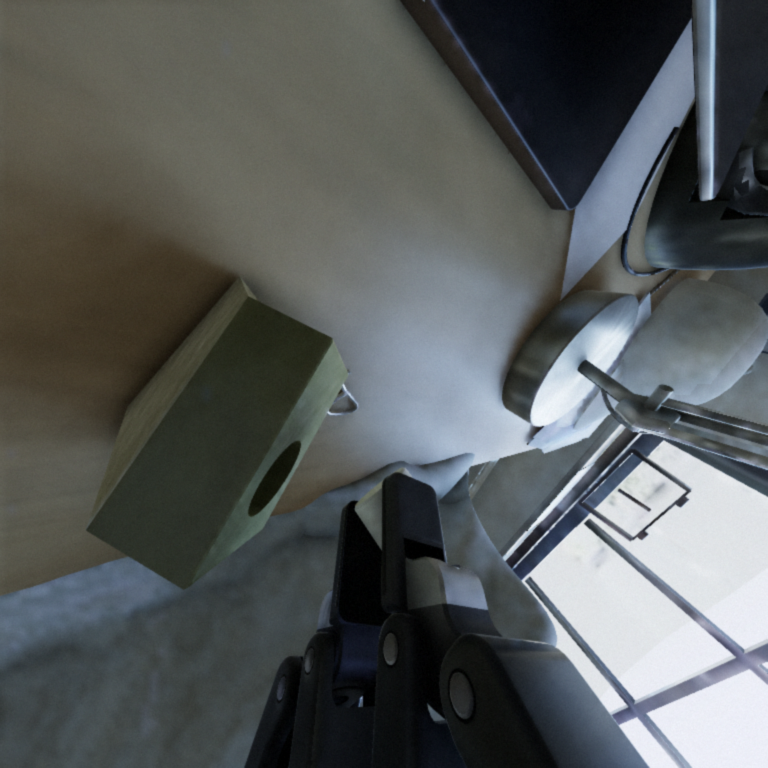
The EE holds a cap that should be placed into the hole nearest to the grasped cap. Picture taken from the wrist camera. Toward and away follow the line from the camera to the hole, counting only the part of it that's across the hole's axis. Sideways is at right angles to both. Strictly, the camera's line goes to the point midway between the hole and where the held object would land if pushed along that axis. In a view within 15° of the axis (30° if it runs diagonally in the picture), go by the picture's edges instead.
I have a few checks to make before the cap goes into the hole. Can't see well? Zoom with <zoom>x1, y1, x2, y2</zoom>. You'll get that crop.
<zoom>220, 300, 500, 580</zoom>
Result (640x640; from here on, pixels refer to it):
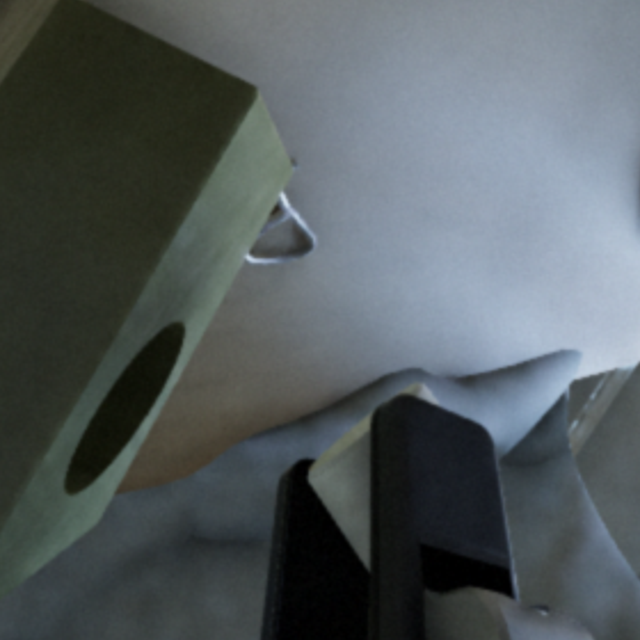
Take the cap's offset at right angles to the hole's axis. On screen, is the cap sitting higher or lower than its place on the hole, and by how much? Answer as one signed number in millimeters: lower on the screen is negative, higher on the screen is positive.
+15.1 mm
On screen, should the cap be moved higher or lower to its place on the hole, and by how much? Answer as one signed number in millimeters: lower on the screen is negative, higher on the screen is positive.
-15.1 mm
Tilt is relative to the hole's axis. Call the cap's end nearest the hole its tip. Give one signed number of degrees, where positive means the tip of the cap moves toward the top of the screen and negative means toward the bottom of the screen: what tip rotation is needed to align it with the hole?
-26
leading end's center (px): [364, 425]
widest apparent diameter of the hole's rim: 207 px
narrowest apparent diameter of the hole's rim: 45 px
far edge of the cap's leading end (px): [355, 424]
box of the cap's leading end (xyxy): [304, 379, 421, 475]
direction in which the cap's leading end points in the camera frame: [-0.60, -0.77, 0.20]
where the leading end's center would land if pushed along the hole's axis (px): [178, 325]
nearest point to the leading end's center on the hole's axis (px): [323, 510]
